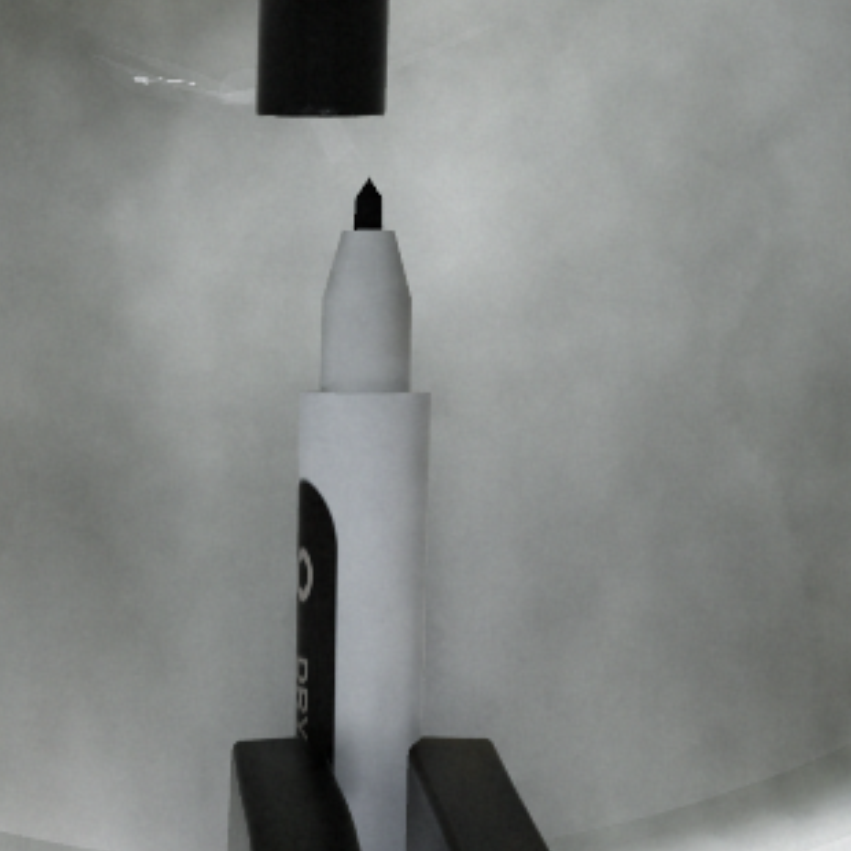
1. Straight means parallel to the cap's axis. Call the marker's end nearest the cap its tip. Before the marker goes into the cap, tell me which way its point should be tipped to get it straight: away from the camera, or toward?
Toward
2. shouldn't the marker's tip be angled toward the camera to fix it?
yes
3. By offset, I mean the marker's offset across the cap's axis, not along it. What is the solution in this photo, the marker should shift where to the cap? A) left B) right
A
